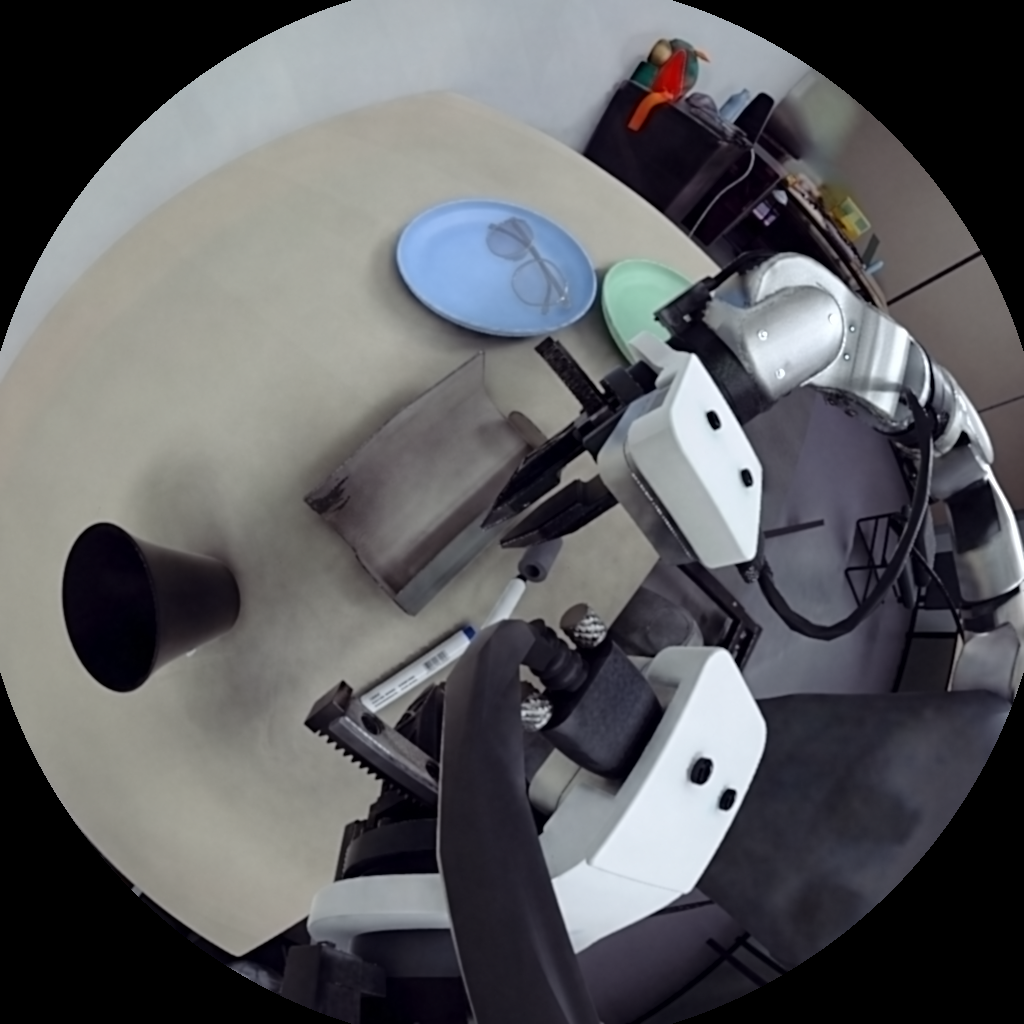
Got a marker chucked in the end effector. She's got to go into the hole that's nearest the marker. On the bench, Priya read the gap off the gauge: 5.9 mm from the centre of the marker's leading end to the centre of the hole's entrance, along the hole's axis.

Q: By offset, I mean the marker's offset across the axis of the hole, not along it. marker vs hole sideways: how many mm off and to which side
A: 3.2 mm, left
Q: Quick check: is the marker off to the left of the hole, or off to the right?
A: It's off to the left.
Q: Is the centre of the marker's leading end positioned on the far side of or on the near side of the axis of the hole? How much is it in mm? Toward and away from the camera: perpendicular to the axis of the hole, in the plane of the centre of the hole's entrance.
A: Far side, 3.9 mm
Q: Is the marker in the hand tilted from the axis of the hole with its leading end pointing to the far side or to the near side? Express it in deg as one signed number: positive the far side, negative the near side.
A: 0
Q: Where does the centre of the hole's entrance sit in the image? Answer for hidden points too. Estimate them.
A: [532, 571]
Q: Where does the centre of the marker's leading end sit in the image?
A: [521, 578]
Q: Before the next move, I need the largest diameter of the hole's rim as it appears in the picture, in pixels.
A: 16 px
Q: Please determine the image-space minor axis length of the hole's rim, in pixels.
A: 11 px
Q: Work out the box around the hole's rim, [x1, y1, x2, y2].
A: [524, 564, 539, 577]
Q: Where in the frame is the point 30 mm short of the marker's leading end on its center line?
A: [500, 613]
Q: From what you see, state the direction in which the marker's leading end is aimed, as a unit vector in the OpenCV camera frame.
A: [0.40, -0.52, 0.76]
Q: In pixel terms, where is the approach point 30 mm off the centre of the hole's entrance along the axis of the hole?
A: [512, 605]
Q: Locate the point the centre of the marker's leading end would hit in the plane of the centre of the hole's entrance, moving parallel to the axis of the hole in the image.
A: [525, 572]
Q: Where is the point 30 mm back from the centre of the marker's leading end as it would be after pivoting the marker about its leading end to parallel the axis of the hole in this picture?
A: [500, 613]
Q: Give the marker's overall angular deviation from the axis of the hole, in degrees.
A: 0°
